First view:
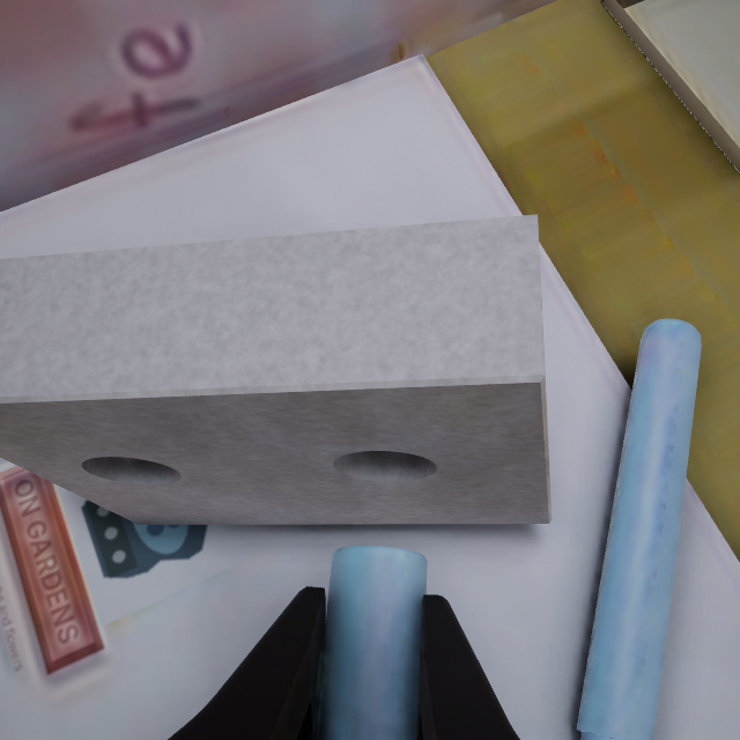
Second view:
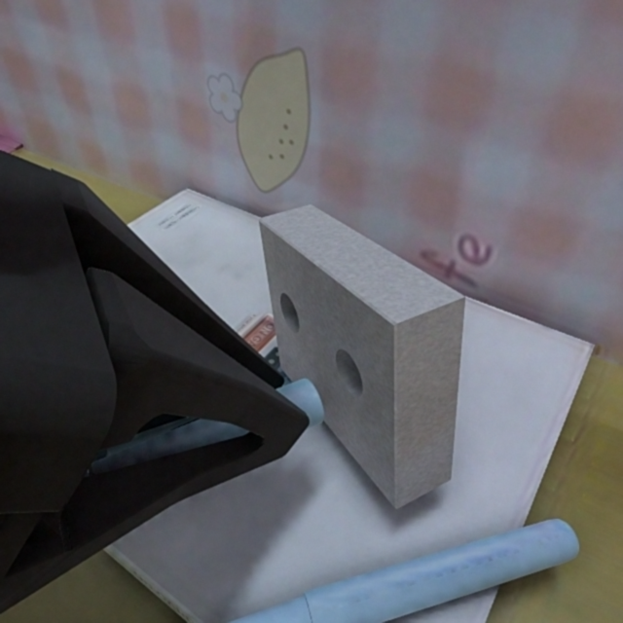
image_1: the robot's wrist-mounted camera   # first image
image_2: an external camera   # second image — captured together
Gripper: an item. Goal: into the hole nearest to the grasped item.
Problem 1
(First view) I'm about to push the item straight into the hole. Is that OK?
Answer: No. Move the item 6 mm towards the camera. Then slide it straight in.
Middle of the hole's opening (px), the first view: [384, 467]
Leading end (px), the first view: [379, 554]
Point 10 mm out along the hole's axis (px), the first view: [382, 537]
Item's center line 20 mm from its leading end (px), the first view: [370, 705]
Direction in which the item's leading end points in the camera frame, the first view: [0.06, -0.92, 0.39]
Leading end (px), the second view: [313, 400]
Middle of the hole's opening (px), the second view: [348, 373]
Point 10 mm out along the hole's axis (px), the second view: [318, 385]
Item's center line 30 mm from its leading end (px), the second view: [215, 440]
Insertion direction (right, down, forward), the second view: [0.88, -0.31, 0.36]
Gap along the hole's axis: 11 mm
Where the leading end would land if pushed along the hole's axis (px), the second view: [347, 385]
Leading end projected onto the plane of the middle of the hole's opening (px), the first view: [382, 478]
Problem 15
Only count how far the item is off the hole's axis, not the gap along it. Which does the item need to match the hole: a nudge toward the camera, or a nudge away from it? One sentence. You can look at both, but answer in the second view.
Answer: It needs a nudge toward the camera.
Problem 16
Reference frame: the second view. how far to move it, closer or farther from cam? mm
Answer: closer, 5 mm
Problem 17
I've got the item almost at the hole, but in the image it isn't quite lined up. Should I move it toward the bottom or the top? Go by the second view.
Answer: top
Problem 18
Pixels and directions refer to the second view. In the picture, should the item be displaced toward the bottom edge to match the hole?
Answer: No
